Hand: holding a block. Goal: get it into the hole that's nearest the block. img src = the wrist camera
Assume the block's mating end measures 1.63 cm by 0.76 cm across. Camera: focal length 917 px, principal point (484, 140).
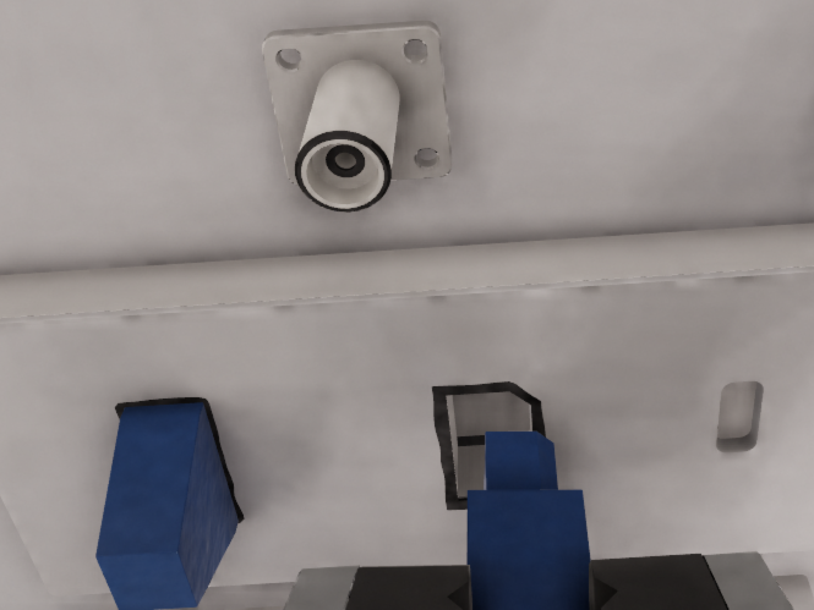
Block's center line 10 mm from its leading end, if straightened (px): (522, 555)

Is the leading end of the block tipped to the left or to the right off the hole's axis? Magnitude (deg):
Right, 0.8°

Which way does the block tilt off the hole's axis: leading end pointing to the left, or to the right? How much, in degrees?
Right, 0.8°
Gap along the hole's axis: 0.0049 m

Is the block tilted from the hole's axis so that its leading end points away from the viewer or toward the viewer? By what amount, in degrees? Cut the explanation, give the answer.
Toward, 4.3°
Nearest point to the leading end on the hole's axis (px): (494, 481)
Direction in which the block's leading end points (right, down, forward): [-0.01, -0.57, 0.82]

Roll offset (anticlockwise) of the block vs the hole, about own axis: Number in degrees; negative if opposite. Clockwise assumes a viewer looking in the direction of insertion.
-4.0
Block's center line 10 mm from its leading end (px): (521, 559)
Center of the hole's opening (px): (492, 447)

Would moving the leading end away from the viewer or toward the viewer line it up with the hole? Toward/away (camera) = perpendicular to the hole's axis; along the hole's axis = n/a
Away

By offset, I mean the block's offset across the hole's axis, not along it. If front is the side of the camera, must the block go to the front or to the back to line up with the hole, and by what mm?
To the back, 0.7 mm.

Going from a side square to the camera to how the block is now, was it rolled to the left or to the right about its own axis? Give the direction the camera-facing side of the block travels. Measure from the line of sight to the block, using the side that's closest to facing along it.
Right
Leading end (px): (517, 476)
